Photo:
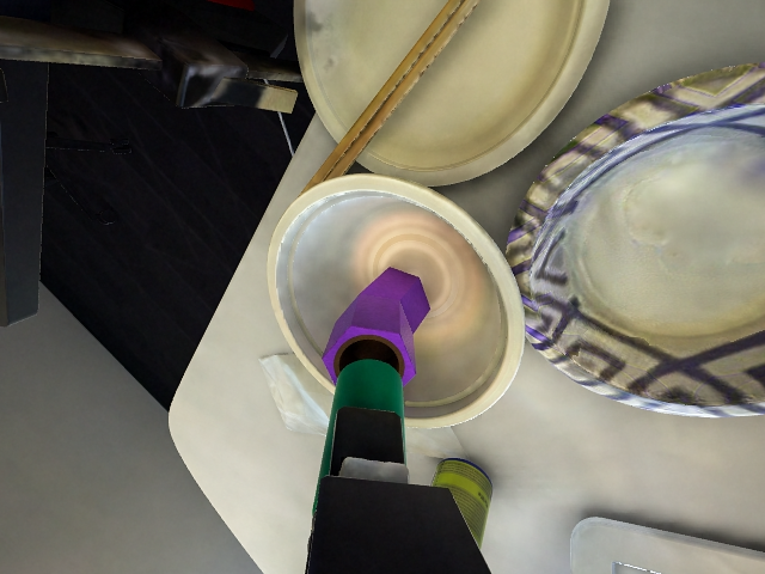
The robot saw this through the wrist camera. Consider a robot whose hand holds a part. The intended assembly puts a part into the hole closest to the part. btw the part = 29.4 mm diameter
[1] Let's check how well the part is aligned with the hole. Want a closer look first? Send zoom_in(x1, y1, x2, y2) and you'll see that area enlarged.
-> zoom_in(300, 320, 430, 450)
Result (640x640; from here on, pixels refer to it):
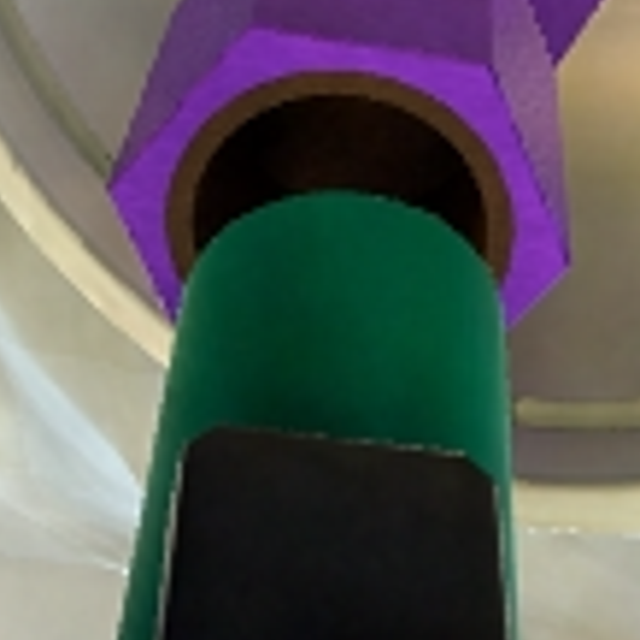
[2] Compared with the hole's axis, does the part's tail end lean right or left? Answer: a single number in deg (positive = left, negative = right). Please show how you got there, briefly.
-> Leading end at (341, 322)
10 mm back along its center line: (336, 401)
If it were straight, that would be at (333, 390)
The difference has a component of 4.6 px right
At about 11.67 px/mm, that's 4.6 / 11.67 = 0.4 mm
Its tail end leans asin(0.4 / 10) = 2° that way, so its leading end points left
So: -2
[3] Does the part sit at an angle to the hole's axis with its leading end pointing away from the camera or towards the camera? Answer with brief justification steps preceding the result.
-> Leading end at (341, 322)
10 mm back along its center line: (336, 401)
If it were straight, that would be at (333, 390)
The difference has a component of 11.1 px away from the camera
At about 9.93 px/mm, that's 11.1 / 9.93 = 1.1 mm
Its tail end leans asin(1.1 / 10) = 6° that way, so its leading end points towards the camera
So: Towards
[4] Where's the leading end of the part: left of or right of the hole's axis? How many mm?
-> 1.4 mm right
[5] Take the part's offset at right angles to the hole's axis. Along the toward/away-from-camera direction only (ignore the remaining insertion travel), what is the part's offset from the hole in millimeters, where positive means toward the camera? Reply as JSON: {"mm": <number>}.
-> {"mm": 2.7}
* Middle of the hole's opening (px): (339, 228)
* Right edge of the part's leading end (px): (502, 338)
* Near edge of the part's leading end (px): (360, 189)
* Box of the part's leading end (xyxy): [180, 188, 503, 445]
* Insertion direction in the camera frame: [0.04, -0.33, 0.94]
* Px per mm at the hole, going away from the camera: 8.7
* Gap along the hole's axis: 19.9 mm
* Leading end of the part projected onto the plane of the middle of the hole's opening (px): (356, 207)
